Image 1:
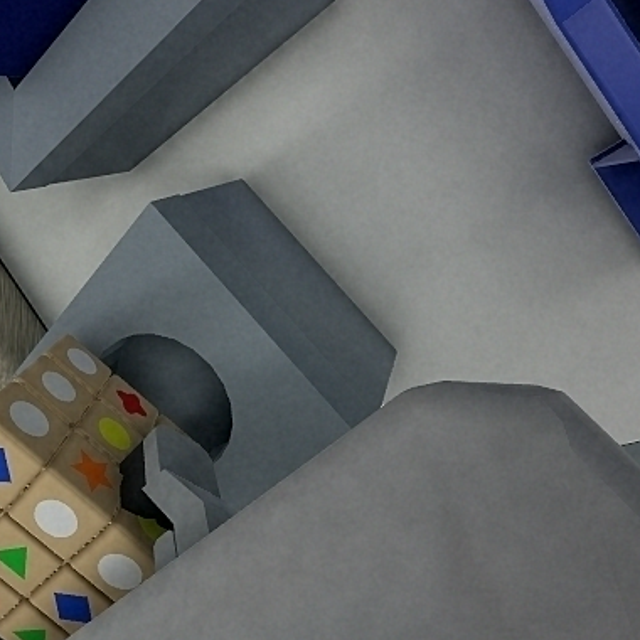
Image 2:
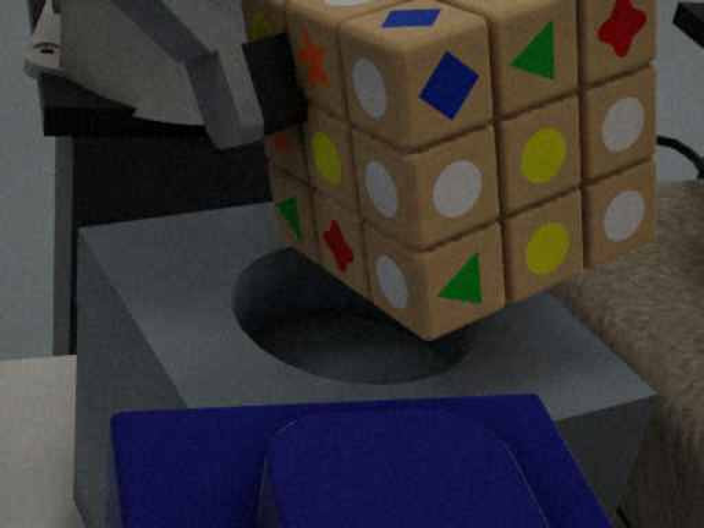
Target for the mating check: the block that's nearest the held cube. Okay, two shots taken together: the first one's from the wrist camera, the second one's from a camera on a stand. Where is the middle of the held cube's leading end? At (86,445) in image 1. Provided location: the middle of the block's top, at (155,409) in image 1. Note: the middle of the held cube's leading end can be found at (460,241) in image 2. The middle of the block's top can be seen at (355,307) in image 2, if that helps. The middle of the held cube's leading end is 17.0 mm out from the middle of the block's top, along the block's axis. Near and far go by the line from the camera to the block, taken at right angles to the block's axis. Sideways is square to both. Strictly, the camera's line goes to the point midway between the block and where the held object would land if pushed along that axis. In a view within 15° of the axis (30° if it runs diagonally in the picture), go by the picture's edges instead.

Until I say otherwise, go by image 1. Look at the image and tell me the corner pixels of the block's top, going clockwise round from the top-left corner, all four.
(151,200), (372,452), (158,557), (7,380)
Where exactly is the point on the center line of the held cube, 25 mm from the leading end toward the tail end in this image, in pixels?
(60,486)
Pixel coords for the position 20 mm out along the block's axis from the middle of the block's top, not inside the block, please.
(127,436)
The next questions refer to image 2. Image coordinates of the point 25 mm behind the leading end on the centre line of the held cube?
(451,130)
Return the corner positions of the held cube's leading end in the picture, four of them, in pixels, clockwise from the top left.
(276,239), (486,159), (659,242), (426,347)
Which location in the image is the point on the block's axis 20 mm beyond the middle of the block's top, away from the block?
(369,226)
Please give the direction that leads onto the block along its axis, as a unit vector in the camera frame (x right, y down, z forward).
[-0.14, 0.84, 0.52]
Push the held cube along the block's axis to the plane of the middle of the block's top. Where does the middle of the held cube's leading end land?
(446,308)
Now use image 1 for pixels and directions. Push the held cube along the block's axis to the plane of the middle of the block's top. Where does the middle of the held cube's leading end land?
(111,424)
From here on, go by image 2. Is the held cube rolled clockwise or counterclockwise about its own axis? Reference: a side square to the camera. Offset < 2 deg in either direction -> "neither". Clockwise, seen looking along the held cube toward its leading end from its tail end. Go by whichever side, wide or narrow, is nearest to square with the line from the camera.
counterclockwise
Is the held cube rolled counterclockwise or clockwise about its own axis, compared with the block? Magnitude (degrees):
4 deg counterclockwise
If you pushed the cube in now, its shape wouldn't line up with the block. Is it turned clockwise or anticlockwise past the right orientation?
It's turned anticlockwise past it.
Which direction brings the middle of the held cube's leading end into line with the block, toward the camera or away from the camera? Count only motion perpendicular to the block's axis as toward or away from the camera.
toward
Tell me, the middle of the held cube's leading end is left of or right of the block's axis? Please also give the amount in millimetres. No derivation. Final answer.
19.1 mm right
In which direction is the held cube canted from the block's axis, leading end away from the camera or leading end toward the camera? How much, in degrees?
1 deg toward
